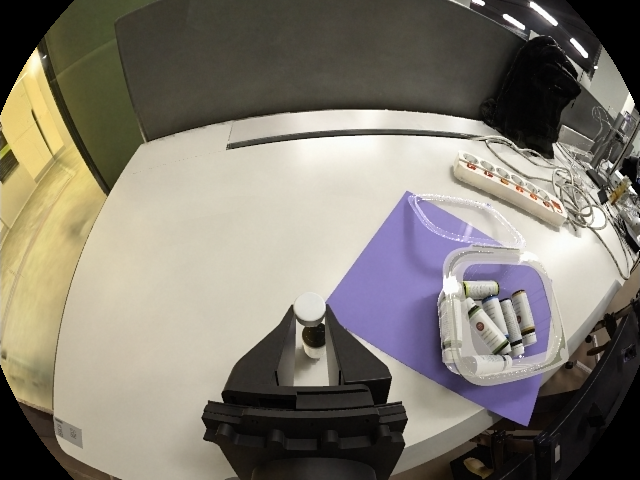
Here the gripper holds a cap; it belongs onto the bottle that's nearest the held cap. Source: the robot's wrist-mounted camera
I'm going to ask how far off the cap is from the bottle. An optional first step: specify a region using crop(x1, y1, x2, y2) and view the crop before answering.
crop(260, 280, 360, 380)
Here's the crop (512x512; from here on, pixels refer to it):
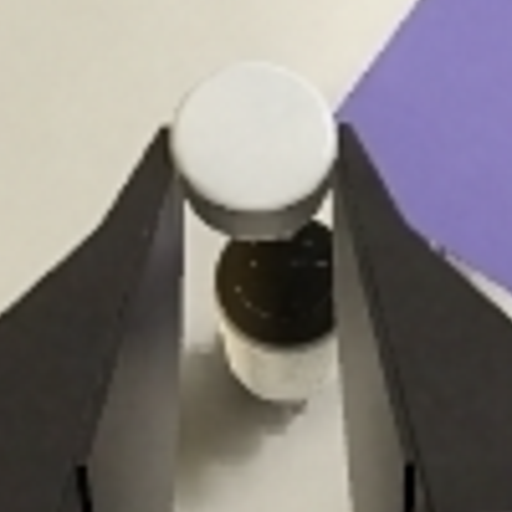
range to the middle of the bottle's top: 19.3 cm

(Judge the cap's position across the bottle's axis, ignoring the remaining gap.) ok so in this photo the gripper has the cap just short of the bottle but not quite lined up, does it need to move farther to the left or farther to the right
farther to the right

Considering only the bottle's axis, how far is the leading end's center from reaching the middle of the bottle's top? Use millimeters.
Can't tell exactly from this far: probably 17 to 37 mm. A closer look would help.
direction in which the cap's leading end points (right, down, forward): [-0.01, 0.60, 0.80]

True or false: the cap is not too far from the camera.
False
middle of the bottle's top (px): [285, 264]
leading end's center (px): [255, 169]
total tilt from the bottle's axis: 0 degrees
